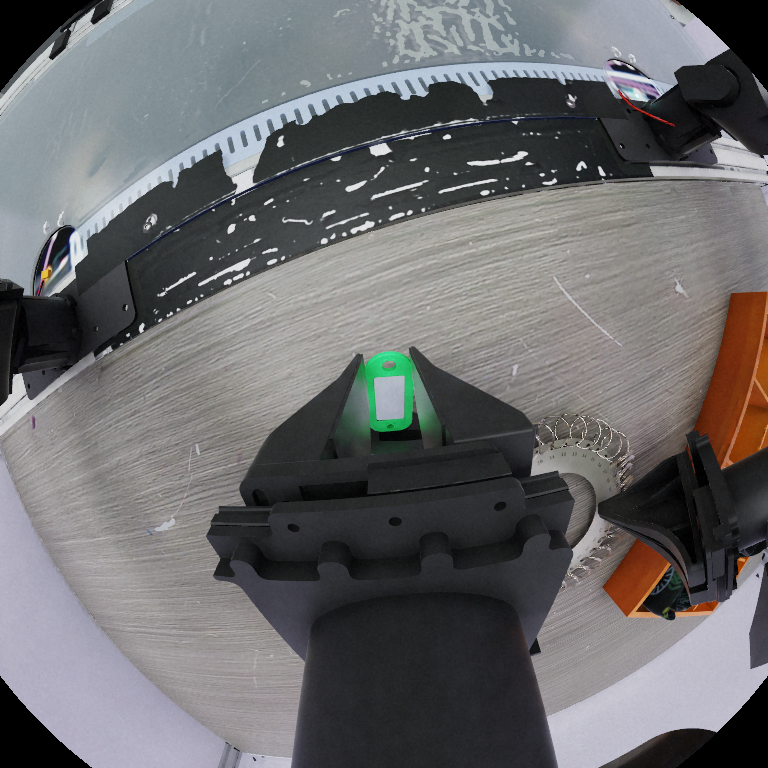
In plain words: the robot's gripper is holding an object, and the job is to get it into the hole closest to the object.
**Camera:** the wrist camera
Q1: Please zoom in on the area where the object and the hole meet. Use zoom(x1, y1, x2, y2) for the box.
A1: zoom(310, 340, 460, 490)
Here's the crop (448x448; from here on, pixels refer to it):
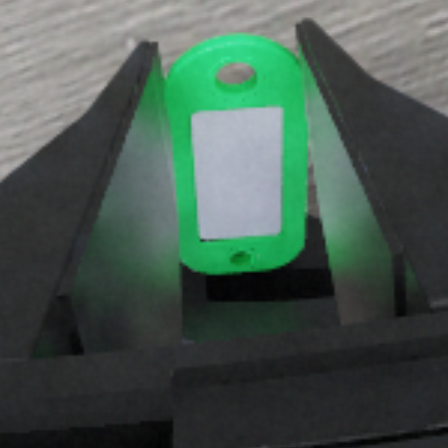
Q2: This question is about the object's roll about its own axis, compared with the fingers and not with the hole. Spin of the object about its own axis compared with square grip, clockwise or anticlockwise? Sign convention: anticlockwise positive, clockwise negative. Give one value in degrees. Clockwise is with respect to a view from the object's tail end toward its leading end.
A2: 1.8
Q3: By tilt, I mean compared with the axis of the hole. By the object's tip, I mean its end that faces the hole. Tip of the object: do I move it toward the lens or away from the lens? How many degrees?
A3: Away from the lens, 1.9°
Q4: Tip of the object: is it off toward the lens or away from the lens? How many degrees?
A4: Toward the lens, 1.9°
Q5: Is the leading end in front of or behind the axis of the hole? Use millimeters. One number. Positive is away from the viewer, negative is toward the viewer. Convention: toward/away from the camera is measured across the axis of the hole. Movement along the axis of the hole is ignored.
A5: 0
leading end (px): (241, 268)
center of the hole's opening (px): (279, 285)
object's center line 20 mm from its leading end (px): (238, 187)
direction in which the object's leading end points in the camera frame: [0.03, 0.75, 0.66]
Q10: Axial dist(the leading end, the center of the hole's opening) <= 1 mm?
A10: no
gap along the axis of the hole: 5 mm
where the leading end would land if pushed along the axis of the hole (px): (241, 286)
